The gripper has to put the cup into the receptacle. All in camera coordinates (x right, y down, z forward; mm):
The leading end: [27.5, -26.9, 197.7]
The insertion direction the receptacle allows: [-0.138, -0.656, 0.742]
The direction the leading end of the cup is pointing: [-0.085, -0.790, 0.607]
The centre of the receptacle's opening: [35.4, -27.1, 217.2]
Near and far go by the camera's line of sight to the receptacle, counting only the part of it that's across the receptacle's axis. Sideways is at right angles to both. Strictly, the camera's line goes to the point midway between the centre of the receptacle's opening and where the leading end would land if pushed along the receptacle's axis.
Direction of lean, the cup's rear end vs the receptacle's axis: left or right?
left
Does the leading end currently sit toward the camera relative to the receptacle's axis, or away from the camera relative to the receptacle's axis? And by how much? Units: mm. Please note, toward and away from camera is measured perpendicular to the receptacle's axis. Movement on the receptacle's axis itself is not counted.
toward, 15.7 mm
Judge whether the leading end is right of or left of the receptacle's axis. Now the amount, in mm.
left, 3.5 mm
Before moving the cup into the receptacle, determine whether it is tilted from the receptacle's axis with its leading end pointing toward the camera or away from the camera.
toward
